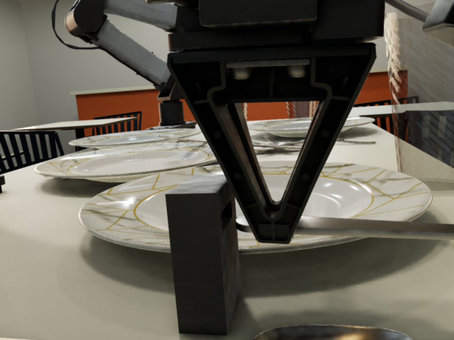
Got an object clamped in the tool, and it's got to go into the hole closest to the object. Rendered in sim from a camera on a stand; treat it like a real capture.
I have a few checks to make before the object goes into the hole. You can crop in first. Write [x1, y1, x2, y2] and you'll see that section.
[170, 130, 340, 300]
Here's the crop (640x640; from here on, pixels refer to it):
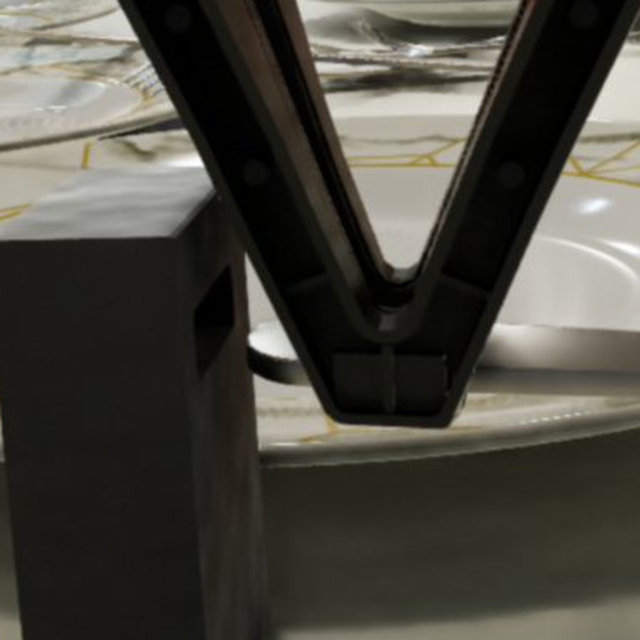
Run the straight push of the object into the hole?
Not yet. Swing the object's rear end 2.8° toward the top of the picture, pivoting on its leading end. Roll it 2.7° clockwise, as seen from its rear end. Move the object 3.1 mm toward the top of the picture and 2.9 mm toward the viewer. Then guide it straight in.
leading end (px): [247, 346]
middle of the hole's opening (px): [215, 319]
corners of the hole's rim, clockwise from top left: [230, 259], [235, 326], [197, 386], [192, 312]
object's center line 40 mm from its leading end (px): [609, 361]
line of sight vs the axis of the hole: 78.0°
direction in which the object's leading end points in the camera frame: [-0.98, -0.02, 0.19]
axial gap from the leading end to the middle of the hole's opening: 3.1 mm
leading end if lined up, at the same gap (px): [242, 319]
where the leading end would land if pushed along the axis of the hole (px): [220, 346]
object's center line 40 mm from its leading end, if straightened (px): [609, 343]
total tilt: 3.0°
